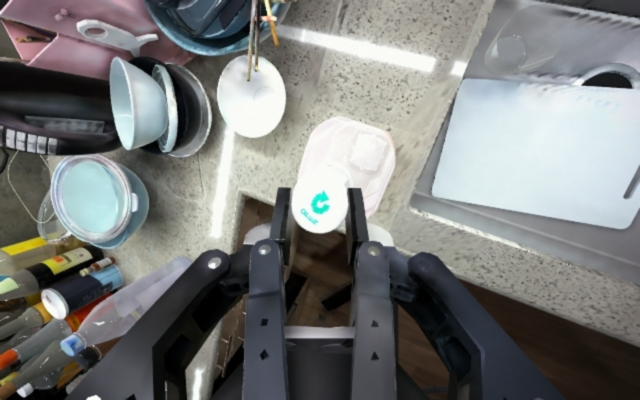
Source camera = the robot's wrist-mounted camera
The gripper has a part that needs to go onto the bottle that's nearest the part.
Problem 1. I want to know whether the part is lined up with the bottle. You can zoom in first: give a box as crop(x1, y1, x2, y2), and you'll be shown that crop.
crop(280, 130, 380, 230)
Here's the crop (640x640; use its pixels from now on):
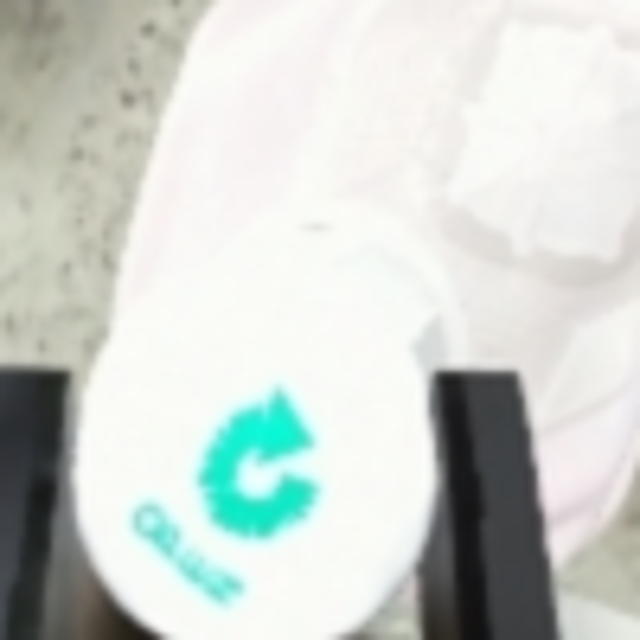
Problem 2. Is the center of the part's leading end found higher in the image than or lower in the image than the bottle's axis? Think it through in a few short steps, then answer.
Leading end at (257, 428), bottle at (275, 387)
Gap along the axis ≈ 6.3 mm
Pushed straight on, it lands at (274, 413)
Its miss has a component of 25.5 px toward the bottom of the picture
Scale that way ≈ 9.78 px/mm
Offset = 25.5 / 9.78 = 2.6 mm
=> lower
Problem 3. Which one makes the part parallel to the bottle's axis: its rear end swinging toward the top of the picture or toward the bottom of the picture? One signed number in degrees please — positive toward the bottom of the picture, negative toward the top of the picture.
+2
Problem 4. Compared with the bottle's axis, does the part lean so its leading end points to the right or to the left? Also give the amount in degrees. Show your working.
Leading end at (257, 428)
20 mm back along its center line: (259, 482)
If it were straight, that would be at (191, 488)
The difference has a component of 65.8 px to the right
At about 11.5 px/mm, that's 65.8 / 11.5 = 5.7 mm
Its rear end leans asin(5.7 / 20) = 17° that way, so its leading end points to the left
=> left, 17°
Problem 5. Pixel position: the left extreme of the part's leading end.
(84, 427)
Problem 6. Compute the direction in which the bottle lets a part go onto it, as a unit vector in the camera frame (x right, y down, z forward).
[0.28, -0.26, 0.92]
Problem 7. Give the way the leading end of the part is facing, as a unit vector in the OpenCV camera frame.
[-0.01, -0.24, 0.97]
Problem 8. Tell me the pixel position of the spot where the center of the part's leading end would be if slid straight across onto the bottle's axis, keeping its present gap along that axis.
(258, 402)
